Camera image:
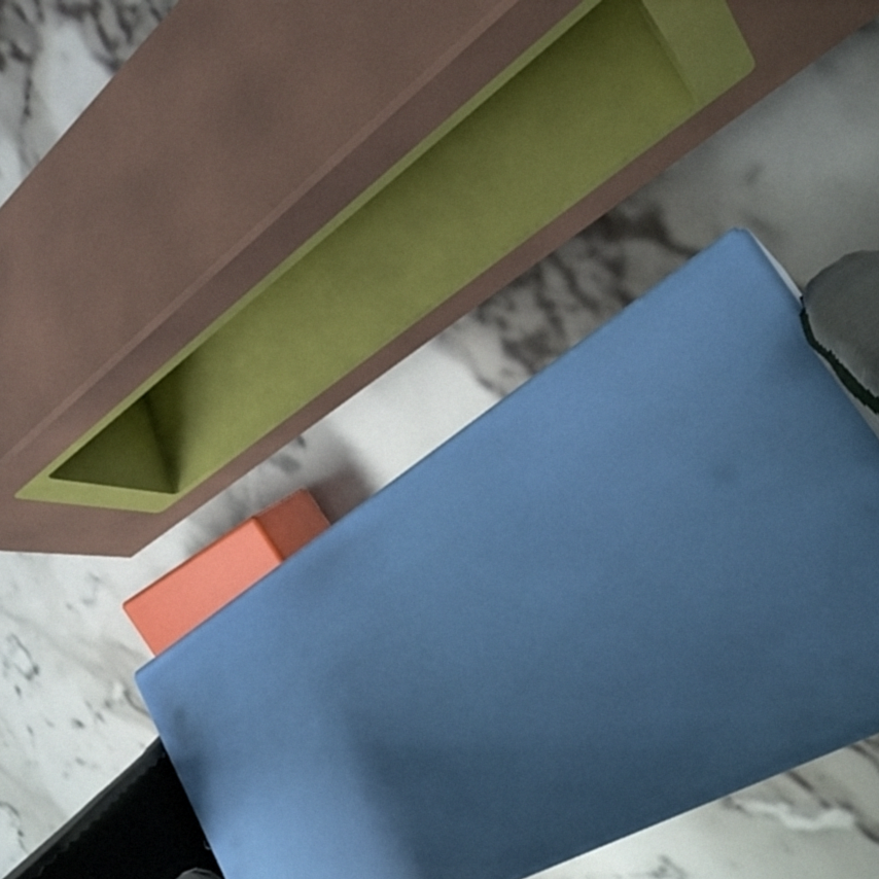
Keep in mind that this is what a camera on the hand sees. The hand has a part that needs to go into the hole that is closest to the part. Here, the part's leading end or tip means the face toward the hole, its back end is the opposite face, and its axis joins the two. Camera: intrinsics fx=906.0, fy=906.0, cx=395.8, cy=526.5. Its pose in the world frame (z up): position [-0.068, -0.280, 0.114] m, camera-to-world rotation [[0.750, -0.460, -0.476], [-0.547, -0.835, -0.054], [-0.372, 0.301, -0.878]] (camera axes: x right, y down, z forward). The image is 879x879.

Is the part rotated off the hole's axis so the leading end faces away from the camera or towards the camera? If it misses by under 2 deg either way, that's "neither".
Towards

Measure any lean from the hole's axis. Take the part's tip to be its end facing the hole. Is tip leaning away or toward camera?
toward
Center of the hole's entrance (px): (338, 308)
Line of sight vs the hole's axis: 58 deg

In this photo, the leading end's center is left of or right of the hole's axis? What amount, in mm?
0.3 mm right

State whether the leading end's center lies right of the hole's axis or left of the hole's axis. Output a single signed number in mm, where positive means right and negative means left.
+0.3

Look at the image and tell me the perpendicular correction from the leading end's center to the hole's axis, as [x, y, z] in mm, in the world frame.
[0.7, 0.8, 1.7]
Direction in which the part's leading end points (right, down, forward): [-0.47, -0.86, 0.20]

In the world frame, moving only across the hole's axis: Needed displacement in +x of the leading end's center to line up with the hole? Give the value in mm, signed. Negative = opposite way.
+0.7
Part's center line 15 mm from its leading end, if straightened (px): (487, 669)
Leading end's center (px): (416, 492)
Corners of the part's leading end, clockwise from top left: (127, 674), (740, 218), (779, 262), (236, 643)

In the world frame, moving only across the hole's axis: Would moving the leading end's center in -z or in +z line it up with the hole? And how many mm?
1.7 mm +z
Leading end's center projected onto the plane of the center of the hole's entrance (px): (346, 319)

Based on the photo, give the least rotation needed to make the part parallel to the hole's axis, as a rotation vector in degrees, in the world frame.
[-9, -1, -3]

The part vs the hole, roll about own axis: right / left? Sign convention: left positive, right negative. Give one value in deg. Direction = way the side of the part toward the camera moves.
+1
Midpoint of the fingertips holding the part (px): (491, 588)

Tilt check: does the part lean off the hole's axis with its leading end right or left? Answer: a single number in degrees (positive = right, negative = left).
-7
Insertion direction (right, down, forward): [-0.35, -0.89, 0.31]
